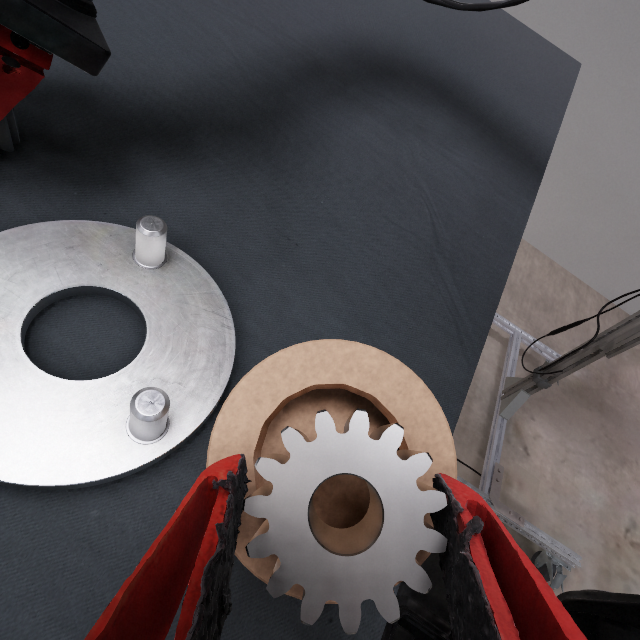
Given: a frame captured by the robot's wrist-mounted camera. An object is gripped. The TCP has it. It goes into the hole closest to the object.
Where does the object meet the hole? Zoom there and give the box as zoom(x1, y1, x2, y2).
zoom(150, 270, 520, 640)
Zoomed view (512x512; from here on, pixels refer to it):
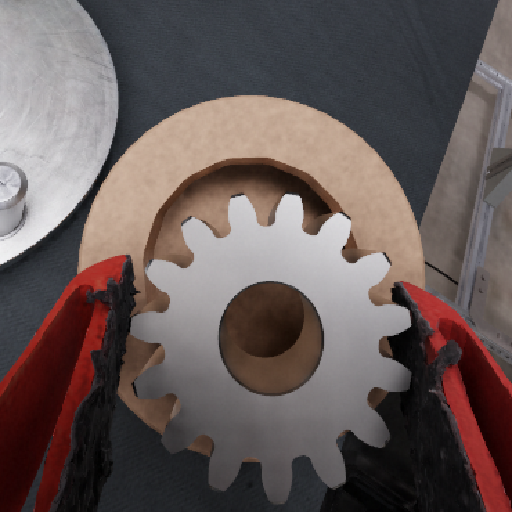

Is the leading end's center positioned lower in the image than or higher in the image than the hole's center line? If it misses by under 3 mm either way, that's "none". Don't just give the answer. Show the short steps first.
Leading end at [264, 314], hole at [251, 265]
Gap along the axis ≈ 6.1 mm
Pushed straight in, it lands at [263, 309]
Its miss has a component of 43.5 px toward the bottom of the picture
Scale that way ≈ 5.28 px/mm
Offset = 43.5 / 5.28 = 8.2 mm
So: lower

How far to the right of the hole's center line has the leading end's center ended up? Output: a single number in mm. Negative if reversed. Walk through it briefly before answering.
Leading end at [264, 314], hole at [251, 265]
Gap along the axis ≈ 6.1 mm
Pushed straight in, it lands at [263, 309]
Its miss has a component of 11.7 px to the right
Scale that way ≈ 4.97 px/mm
Offset = 11.7 / 4.97 = 2.4 mm
So: +2.4

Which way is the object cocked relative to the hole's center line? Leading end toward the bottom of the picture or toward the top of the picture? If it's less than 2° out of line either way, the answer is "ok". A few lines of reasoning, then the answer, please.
Leading end at [264, 314]
20 mm back along its center line: [269, 331]
If it were straight, that would be at [269, 334]
The difference has a component of 3.5 px toward the top of the picture
At about 6.93 px/mm, that's 3.5 / 6.93 = 0.5 mm
Its back end leans asin(0.5 / 20) = 1° that way, so its leading end points toward the bottom of the picture
So: ok

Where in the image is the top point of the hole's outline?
[250, 156]

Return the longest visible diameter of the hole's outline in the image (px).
228 px

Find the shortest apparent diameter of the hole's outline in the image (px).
215 px

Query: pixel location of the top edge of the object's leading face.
[263, 199]

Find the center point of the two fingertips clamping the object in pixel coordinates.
[266, 304]

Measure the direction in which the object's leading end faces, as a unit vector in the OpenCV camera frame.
[0.01, 0.27, 0.96]

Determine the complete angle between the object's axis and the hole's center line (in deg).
1°
